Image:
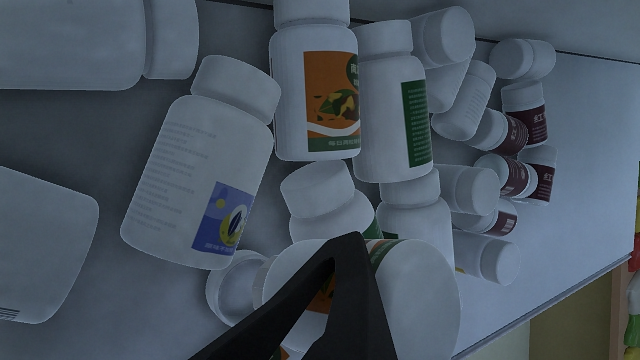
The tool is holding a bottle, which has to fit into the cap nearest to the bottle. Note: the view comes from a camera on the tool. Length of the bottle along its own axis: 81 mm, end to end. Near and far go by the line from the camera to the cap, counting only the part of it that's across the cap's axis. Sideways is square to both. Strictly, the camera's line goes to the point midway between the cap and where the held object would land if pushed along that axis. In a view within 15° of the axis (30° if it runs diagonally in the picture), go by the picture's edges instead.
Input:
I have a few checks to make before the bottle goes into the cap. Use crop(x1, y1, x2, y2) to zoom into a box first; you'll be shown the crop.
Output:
crop(140, 30, 470, 360)
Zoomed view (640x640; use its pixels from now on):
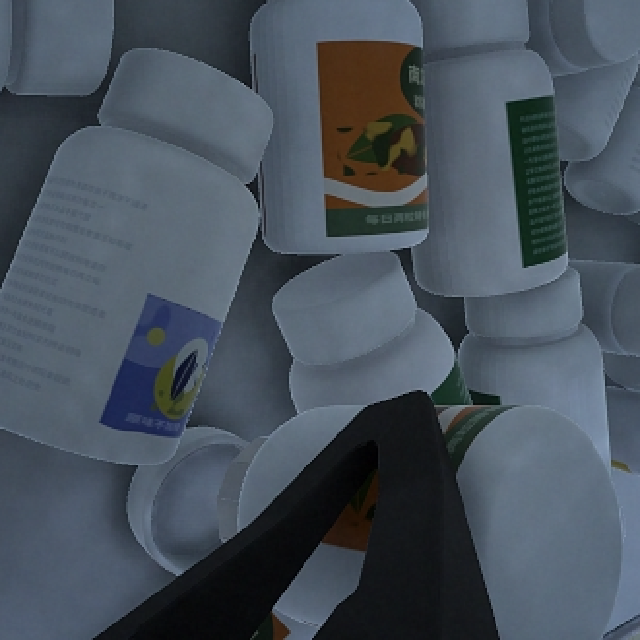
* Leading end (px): (276, 503)
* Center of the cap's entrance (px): (214, 508)
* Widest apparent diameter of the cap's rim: 136 px
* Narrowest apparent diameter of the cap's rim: 108 px
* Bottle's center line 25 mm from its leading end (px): (342, 514)
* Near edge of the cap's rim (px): (166, 476)
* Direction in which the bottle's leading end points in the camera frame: [-0.66, 0.11, 0.75]
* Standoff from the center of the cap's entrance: 29 mm
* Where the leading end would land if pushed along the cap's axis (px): (223, 470)

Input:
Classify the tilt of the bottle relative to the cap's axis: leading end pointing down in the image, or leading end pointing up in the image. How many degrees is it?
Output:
13° down

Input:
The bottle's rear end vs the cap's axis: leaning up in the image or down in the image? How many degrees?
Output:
13° up

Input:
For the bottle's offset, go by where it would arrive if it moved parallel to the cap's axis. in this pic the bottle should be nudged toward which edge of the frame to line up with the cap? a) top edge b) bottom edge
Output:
b
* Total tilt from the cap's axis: 13°
